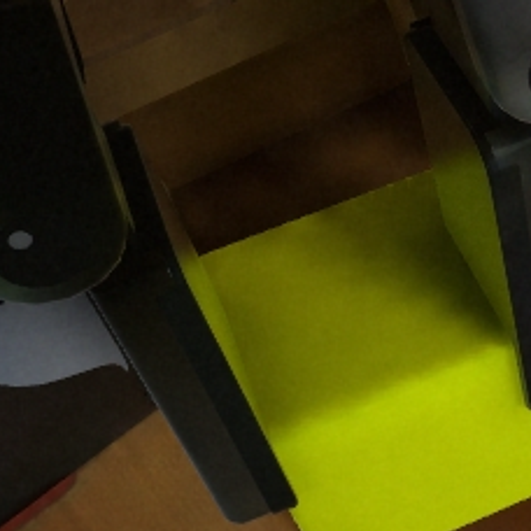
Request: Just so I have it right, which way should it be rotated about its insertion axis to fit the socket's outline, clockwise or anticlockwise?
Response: Anticlockwise
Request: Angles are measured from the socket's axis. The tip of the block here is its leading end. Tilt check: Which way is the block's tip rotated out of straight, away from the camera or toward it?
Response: The tip is rotated 13.4° away from the camera.
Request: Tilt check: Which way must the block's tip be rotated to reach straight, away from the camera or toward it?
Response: The tip must be rotated 13.4° toward the camera.
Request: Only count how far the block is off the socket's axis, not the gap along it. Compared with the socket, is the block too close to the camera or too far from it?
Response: Too far
